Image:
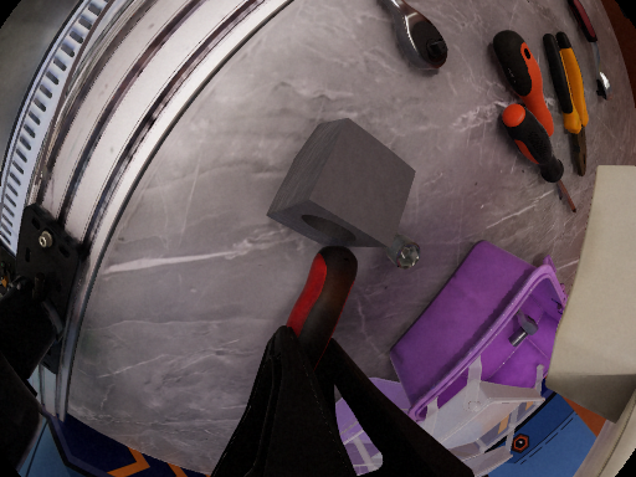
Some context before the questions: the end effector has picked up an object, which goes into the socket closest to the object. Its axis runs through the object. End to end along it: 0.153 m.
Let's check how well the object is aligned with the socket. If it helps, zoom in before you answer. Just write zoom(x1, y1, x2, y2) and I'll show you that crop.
zoom(200, 180, 410, 390)
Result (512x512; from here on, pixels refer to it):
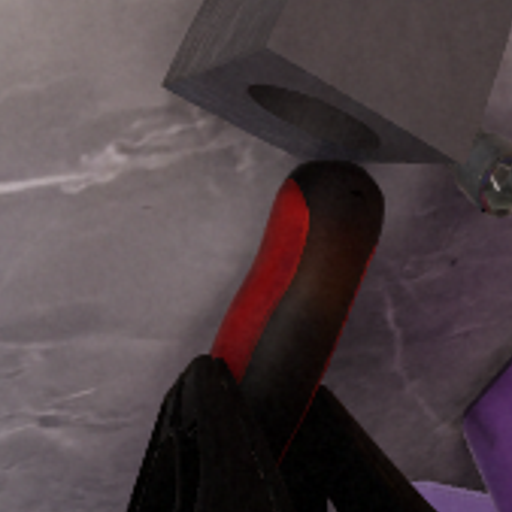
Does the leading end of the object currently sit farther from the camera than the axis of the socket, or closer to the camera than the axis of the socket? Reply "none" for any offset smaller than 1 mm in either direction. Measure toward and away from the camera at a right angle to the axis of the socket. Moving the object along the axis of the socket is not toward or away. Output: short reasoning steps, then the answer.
Leading end at [348, 166], socket at [313, 118]
Gap along the axis ≈ 4.0 mm
Pushed straight in, it lands at [356, 146]
Its miss has a component of 9.5 px farther from the camera
Scale that way ≈ 1.32 px/mm
Offset = 9.5 / 1.32 = 7.2 mm
=> Farther
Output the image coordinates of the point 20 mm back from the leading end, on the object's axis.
[306, 269]
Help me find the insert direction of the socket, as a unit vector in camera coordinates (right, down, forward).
[0.39, -0.90, 0.19]
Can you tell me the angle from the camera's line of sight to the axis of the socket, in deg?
76
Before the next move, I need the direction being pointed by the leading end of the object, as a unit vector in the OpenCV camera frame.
[0.38, -0.89, 0.25]
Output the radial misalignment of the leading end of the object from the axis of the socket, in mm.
11.4
